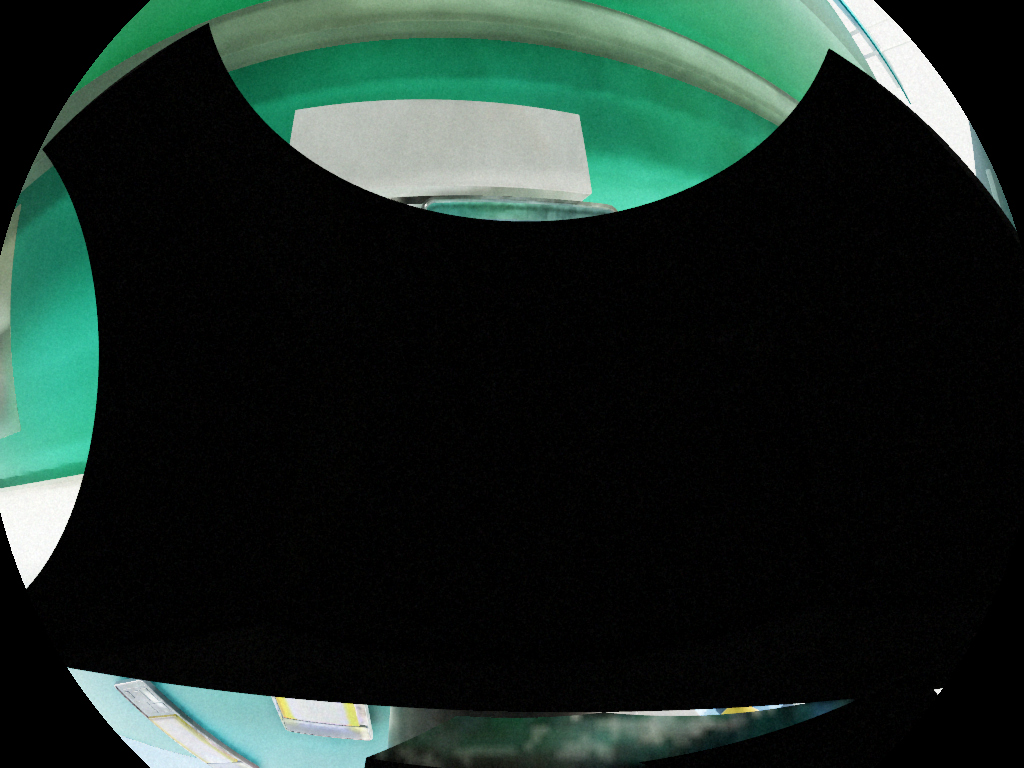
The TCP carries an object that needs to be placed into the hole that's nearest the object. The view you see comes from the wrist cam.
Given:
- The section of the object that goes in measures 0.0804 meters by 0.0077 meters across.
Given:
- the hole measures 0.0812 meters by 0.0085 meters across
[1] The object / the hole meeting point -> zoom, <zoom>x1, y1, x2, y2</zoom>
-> <zoom>200, 0, 690, 490</zoom>
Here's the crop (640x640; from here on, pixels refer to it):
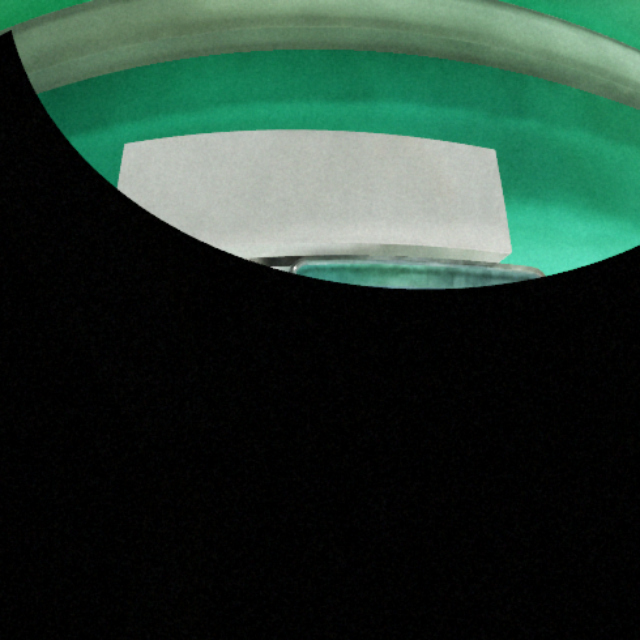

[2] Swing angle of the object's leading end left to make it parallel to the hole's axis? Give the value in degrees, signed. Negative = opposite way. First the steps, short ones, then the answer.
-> Leading end at (419, 260)
10 mm back along its center line: (418, 290)
If it were straight, that would be at (422, 289)
The difference has a component of 3.7 px left
At about 3.27 px/mm, that's 3.7 / 3.27 = 1.1 mm
Its back end leans asin(1.1 / 10) = 6° that way, so its leading end points right
Answer: 6

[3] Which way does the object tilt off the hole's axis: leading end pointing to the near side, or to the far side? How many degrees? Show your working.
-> If it were straight, the object would be seen about 67° from end-on
It's seen about 68° from end-on
Its back end leans 68 - 67 = 1° to the far side, so its leading end points to the near side
Answer: Near side, 1 degree

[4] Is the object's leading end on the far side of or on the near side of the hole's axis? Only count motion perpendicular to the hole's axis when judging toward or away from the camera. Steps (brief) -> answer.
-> Leading end at (419, 260), hole at (317, 260)
Gap along the axis ≈ 5.4 mm
Pushed straight in, it lands at (418, 245)
Its miss has a component of 7.6 px to the near side
Scale that way ≈ 1.24 px/mm
Offset = 7.6 / 1.24 = 6.1 mm
Answer: Near side

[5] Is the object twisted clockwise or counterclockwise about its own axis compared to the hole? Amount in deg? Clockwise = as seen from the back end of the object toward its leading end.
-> Counterclockwise, 16 degrees

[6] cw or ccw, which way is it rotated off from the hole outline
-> ccw
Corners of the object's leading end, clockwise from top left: (295, 255), (543, 266), (537, 274), (300, 264)
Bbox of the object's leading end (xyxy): [295, 255, 543, 274]
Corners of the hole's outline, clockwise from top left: (190, 263), (440, 258), (431, 267), (193, 273)
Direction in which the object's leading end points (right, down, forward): [0.04, -0.99, -0.13]
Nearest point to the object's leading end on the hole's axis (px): (318, 275)
